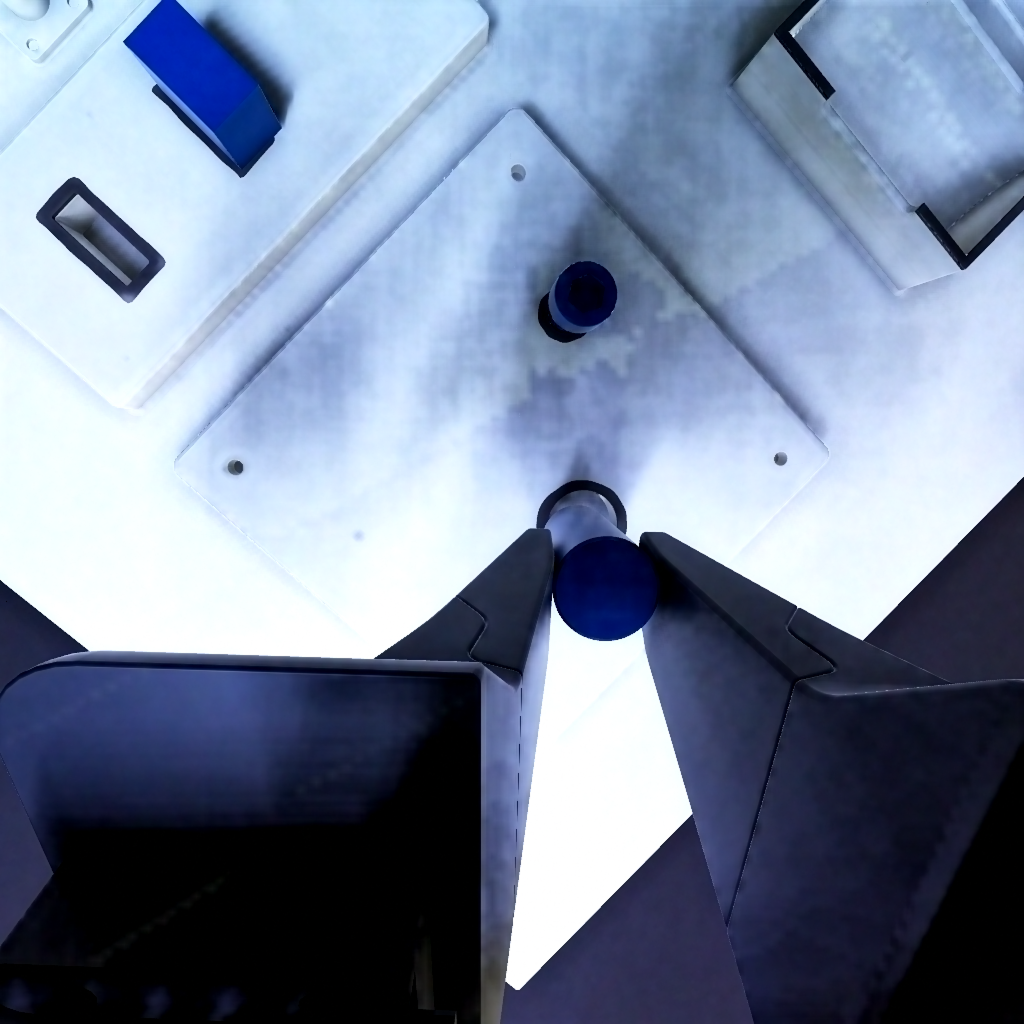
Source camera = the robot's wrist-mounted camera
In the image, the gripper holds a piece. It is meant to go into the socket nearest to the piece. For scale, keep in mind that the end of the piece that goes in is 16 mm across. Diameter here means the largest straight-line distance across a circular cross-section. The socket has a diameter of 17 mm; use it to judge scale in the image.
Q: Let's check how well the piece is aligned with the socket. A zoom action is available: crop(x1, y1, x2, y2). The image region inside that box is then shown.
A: crop(430, 440, 690, 700)
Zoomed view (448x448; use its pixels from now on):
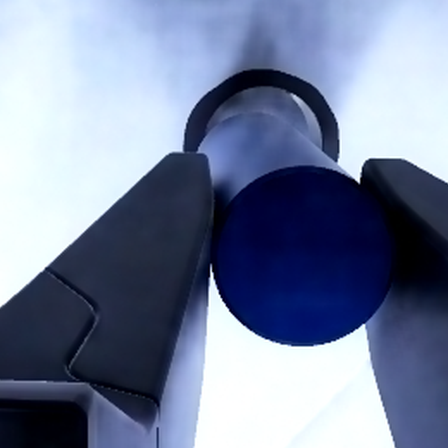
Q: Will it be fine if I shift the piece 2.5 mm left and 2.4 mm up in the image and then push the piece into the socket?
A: No. That move goes the wrong way. Swing the piece's back end 7 degrees right, pivoting on its leading end. Shift the piece 2.5 mm right and 2.4 mm up in the image. Then push it straight in.
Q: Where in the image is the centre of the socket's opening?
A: (263, 148)
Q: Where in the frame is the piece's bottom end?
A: (253, 171)
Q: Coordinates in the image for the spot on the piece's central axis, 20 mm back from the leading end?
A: (267, 197)
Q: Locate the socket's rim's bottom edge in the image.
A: (262, 209)
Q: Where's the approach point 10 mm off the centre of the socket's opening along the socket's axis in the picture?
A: (280, 159)
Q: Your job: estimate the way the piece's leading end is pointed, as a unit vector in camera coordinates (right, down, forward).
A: [0.02, -0.10, 0.99]
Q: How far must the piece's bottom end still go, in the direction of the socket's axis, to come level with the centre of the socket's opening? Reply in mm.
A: Unclear when looking along the axis: about 0 to 14 mm. A side view would settle it.
